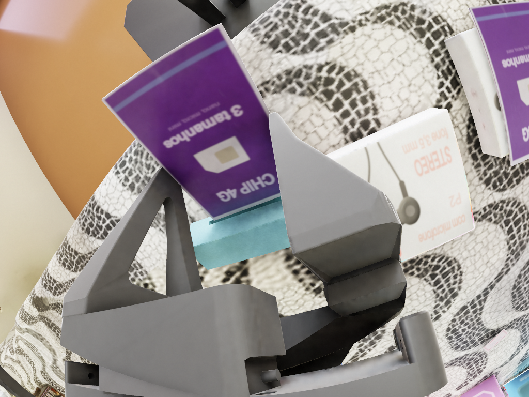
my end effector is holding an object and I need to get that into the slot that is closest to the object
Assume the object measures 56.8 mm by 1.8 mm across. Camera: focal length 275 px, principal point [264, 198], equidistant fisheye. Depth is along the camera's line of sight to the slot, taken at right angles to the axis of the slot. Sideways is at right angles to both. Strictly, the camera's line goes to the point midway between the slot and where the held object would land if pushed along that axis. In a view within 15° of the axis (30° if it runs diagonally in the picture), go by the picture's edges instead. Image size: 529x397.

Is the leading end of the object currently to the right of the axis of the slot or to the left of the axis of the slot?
right
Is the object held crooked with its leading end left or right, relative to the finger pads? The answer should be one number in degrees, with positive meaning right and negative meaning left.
-1
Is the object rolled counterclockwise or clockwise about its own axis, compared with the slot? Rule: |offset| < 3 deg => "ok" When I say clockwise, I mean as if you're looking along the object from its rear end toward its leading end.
ok
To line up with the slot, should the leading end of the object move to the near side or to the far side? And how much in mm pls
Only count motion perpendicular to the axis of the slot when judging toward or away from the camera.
far side, 3 mm
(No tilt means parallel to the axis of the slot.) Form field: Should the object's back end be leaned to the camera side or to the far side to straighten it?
The back end should be leaned 6° to the far side.
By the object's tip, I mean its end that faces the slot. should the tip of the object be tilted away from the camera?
no
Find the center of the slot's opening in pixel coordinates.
[252, 208]
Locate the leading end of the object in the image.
[258, 203]
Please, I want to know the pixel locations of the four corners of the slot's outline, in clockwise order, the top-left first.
[209, 221], [300, 189], [301, 193], [208, 225]
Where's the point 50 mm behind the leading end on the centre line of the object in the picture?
[209, 138]
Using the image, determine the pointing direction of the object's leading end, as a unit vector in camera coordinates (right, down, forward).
[0.41, 0.58, 0.71]
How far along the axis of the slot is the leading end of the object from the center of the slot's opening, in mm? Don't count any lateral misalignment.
3 mm
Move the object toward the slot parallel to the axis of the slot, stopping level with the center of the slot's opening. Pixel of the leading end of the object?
[260, 206]
